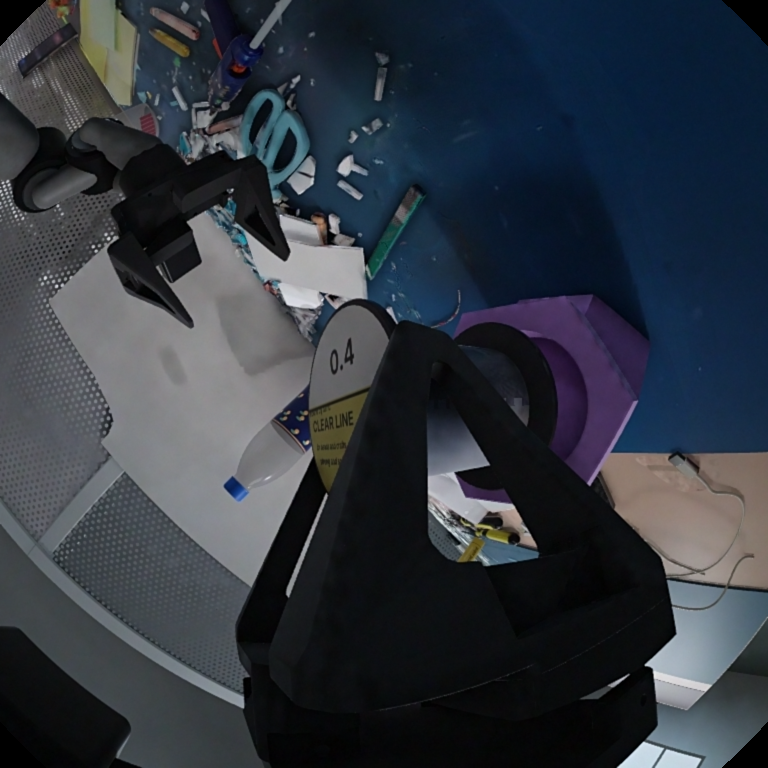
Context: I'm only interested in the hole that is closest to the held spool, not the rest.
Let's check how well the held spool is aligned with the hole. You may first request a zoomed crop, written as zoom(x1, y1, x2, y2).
zoom(230, 170, 690, 630)
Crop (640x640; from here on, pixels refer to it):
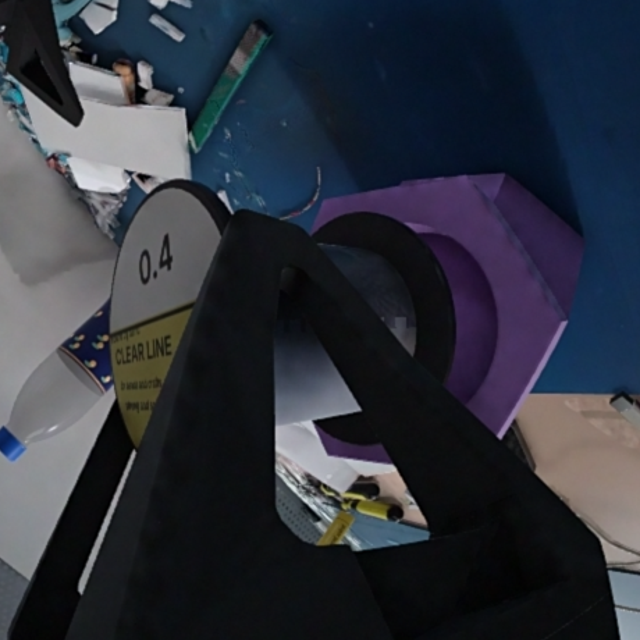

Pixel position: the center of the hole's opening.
(397, 326)

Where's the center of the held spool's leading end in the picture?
(357, 329)

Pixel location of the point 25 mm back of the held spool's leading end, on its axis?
(293, 331)

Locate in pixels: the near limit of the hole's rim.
(498, 321)

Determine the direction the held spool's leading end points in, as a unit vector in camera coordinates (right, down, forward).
[0.86, 0.02, 0.52]

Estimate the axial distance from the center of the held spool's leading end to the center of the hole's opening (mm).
32.3

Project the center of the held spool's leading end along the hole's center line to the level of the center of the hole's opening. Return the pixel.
(399, 327)

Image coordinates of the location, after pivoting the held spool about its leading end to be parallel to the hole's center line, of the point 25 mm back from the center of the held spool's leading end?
(312, 331)

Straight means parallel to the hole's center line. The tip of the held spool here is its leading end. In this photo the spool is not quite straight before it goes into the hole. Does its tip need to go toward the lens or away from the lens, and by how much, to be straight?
Away from the lens, 15°

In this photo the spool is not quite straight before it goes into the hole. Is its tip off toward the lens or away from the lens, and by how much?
Toward the lens, 15°

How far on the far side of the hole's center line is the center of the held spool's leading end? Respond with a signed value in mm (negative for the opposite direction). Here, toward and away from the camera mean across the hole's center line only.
-0.9

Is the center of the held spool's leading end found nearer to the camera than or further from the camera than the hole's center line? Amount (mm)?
0.9 mm nearer

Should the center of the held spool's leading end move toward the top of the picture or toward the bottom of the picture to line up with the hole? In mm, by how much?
0.2 mm up

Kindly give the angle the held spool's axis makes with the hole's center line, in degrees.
15
